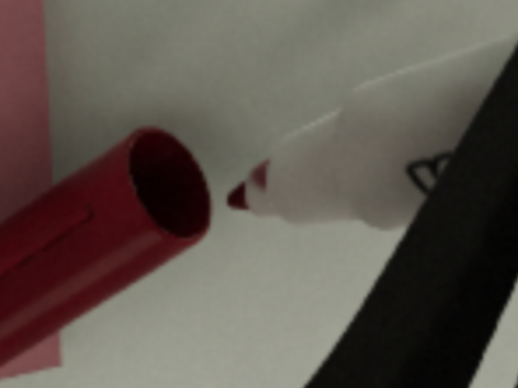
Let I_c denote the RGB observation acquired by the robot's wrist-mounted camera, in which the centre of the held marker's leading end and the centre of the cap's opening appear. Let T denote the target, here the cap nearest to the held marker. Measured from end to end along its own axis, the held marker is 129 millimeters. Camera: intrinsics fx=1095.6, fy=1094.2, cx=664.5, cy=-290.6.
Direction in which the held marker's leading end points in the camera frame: [-0.86, 0.38, 0.36]
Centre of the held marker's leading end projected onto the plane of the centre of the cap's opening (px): [199, 219]
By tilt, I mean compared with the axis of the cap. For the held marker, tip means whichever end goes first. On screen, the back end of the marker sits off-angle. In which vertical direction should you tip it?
Up
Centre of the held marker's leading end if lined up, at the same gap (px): [198, 165]
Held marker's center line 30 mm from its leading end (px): [416, 144]
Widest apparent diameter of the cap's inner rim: 113 px
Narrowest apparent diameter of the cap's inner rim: 64 px
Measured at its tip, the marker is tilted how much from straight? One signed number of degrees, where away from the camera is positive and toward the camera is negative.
+22°
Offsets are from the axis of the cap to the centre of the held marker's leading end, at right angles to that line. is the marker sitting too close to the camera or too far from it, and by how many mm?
too far from the camera, 1.8 mm
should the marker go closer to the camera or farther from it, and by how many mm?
closer to the camera, 1.8 mm
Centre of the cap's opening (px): [170, 183]
